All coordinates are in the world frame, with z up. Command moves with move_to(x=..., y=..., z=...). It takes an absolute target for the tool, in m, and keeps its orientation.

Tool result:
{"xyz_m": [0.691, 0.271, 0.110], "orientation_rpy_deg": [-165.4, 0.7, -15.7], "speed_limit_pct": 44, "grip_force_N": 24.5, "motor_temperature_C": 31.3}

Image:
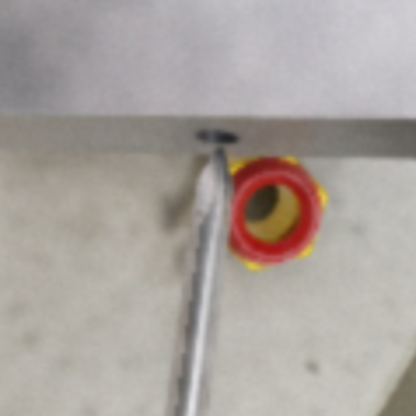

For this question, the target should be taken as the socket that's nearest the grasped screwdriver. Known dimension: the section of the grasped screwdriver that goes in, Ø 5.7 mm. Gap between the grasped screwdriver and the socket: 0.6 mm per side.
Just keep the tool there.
move_to(x=0.691, y=0.271, z=0.110)
